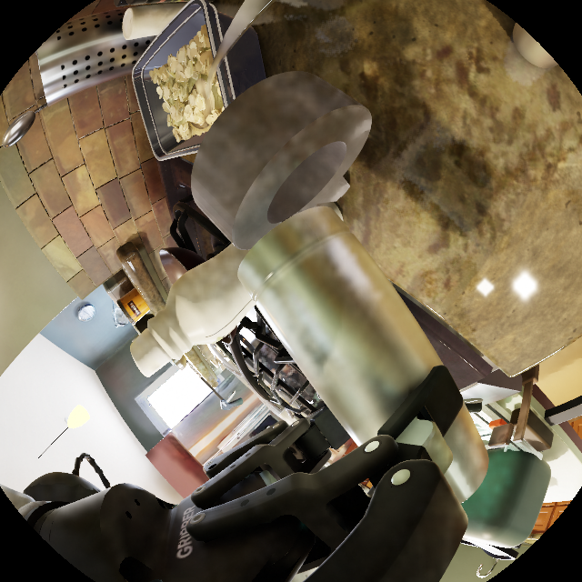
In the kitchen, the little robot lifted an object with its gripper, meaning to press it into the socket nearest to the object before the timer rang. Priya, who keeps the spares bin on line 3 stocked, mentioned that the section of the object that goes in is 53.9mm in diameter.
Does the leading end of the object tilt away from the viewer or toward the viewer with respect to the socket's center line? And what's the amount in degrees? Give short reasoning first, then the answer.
If it were straight, the object would be seen about 80° from end-on
It's seen about 72° from end-on
Its back end leans 80 - 72 = 8° toward the viewer, so its leading end points away from the viewer
Answer: Away, 8°
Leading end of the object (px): [287, 245]
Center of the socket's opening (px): [308, 184]
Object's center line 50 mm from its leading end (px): [351, 335]
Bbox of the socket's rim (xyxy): [267, 141, 346, 223]
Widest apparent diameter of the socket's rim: 109 px
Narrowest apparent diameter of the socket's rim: 34 px
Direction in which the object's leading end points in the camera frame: [-0.57, -0.81, 0.16]
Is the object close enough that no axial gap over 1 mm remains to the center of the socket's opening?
No
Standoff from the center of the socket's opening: 15.6 mm
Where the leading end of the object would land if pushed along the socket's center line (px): [264, 223]
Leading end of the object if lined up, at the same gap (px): [331, 205]
